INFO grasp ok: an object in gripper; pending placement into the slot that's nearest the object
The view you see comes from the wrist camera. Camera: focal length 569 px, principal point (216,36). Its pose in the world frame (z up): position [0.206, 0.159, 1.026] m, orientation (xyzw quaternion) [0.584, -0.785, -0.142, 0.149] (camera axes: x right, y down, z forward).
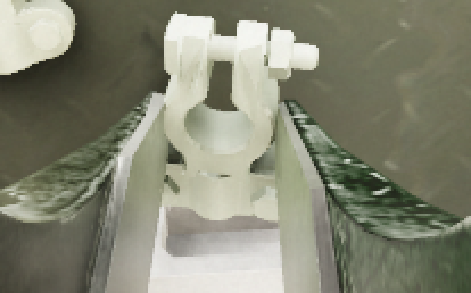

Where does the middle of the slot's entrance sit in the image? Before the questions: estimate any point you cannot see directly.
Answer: (240,226)
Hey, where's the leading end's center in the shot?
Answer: (216,196)
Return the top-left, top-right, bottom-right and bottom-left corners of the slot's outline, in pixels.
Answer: (161,205), (311,197), (324,248), (161,258)
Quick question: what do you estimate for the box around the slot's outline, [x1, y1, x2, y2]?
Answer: [161, 197, 324, 258]
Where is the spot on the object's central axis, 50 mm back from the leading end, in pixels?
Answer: (222,67)
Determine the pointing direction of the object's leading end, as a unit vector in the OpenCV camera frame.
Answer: [-0.03, 0.79, 0.62]
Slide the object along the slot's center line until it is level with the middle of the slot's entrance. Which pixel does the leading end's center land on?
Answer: (216,227)
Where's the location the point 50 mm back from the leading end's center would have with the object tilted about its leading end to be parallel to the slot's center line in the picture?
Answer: (219,68)
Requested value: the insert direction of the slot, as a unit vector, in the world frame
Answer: [-0.93, 0.26, -0.26]
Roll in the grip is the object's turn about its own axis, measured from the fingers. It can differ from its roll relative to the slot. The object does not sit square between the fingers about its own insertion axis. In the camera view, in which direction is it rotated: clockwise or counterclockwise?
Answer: Clockwise
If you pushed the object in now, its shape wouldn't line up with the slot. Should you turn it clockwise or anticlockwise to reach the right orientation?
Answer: Turn it anticlockwise.
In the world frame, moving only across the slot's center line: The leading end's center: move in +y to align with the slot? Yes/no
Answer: no
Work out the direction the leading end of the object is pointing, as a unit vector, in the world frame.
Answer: [-0.93, 0.27, -0.25]
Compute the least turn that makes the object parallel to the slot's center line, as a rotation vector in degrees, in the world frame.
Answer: [0, 0, 1]
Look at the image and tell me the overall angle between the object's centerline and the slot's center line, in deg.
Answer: 1°
